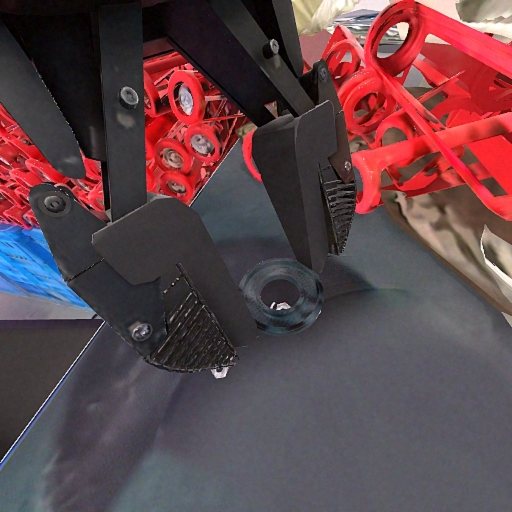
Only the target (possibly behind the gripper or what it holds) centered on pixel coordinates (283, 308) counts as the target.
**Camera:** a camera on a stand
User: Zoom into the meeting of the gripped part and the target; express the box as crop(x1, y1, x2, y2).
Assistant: crop(240, 220, 370, 350)
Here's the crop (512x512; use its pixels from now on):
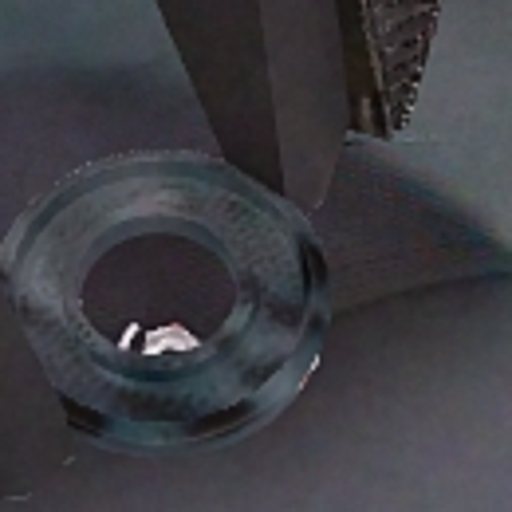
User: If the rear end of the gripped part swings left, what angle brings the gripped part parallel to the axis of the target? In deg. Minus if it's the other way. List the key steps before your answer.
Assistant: Lower end at (157, 298)
10 mm back along its center line: (154, 260)
If it were straight, that would be at (158, 261)
The difference has a component of 4.9 px left
At about 7.33 px/mm, that's 4.9 / 7.33 = 0.7 mm
Its rear end leans asin(0.7 / 10) = 4° that way, so its lower end points right
Final answer: -4
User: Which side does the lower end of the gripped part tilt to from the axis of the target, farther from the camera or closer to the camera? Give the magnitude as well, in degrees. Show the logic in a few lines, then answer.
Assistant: Lower end at (157, 298)
10 mm back along its center line: (154, 260)
If it were straight, that would be at (158, 261)
The difference has a component of 0.7 px farther from the camera
At about 6.24 px/mm, that's 0.7 / 6.24 = 0.1 mm
Its rear end leans asin(0.1 / 10) = 1° that way, so its lower end points closer to the camera
Final answer: closer, 1°
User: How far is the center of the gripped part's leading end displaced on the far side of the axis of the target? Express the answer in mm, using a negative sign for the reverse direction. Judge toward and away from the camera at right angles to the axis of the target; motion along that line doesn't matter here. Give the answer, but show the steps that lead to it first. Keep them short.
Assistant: Lower end at (157, 298), target at (172, 349)
Gap along the axis ≈ 19.7 mm
Pushed straight on, it lands at (156, 358)
Its miss has a component of 9.4 px closer to the camera
Scale that way ≈ 5.63 px/mm
Offset = 9.4 / 5.63 = 1.7 mm
Final answer: -1.7
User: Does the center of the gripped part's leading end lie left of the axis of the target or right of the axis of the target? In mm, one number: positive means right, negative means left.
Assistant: -2.6
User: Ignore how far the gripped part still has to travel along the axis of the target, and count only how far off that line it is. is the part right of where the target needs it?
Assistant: no
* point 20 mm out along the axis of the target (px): (176, 288)
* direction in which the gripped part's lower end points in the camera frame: [0.14, 0.65, 0.75]
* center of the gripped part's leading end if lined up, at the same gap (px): (176, 289)
